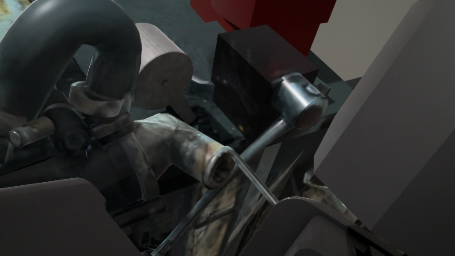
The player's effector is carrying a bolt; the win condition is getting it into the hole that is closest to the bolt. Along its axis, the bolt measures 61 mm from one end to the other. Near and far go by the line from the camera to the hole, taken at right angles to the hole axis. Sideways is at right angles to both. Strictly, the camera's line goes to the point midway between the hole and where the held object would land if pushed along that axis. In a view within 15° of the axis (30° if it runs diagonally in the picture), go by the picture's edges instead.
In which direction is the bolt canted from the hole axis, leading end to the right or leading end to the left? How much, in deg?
2° right

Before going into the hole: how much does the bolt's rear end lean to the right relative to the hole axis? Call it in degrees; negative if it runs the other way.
-2

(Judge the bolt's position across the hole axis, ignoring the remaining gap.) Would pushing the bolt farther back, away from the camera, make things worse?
Yes

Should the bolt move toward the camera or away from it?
toward

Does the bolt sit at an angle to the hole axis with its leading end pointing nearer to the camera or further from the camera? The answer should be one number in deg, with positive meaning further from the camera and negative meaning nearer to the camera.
+14

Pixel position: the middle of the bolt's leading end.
(233, 155)

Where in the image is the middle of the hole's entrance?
(164, 82)

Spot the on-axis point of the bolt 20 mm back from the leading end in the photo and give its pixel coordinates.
(253, 177)

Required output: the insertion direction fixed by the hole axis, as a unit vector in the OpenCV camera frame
[-0.62, -0.63, 0.47]

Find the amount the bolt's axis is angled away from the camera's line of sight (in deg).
52

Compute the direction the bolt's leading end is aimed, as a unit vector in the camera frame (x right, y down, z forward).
[-0.50, -0.54, 0.67]

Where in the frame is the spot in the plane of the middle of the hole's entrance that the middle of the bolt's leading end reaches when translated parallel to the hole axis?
(166, 83)

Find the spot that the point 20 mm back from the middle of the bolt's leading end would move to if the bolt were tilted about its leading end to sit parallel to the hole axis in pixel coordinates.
(257, 179)

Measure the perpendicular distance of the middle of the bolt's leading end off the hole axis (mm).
1.8

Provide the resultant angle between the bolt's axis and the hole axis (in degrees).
14
